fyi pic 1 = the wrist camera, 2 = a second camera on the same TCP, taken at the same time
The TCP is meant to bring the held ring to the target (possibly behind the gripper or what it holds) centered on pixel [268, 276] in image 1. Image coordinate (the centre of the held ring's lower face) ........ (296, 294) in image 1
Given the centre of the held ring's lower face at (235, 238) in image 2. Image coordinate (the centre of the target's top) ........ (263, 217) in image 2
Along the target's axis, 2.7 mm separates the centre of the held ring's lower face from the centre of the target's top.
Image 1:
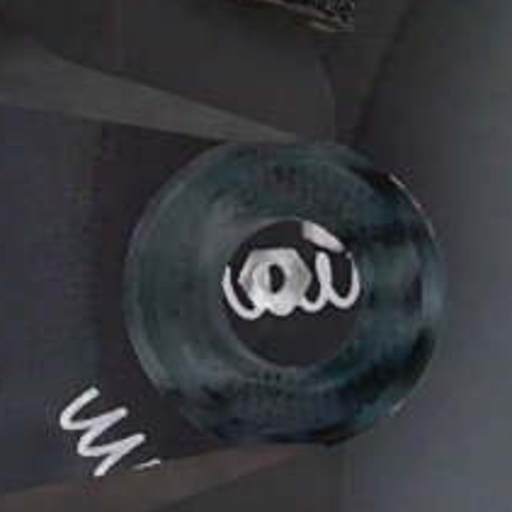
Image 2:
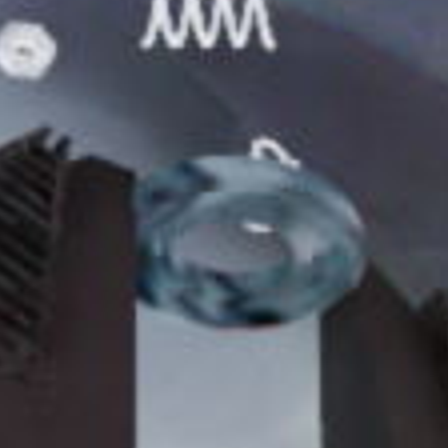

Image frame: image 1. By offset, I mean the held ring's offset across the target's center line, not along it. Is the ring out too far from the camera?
No

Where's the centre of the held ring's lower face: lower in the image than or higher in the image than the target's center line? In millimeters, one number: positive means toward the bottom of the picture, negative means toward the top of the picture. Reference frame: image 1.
2.5

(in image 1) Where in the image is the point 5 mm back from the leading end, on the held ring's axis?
(283, 293)

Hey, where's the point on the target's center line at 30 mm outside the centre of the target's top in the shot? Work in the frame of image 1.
(175, 271)

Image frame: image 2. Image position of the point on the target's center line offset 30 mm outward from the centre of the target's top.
(263, 360)

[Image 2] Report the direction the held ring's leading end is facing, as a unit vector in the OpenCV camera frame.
[0.04, -0.72, 0.69]

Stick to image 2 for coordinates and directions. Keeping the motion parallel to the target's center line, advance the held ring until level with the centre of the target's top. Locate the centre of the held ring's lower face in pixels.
(235, 227)

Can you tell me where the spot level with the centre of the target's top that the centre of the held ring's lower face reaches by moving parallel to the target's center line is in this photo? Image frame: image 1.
(303, 294)

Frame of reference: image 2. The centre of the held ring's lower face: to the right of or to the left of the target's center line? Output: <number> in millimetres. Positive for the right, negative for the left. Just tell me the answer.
-5.1

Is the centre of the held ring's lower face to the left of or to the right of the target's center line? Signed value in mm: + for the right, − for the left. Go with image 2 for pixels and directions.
-5.1
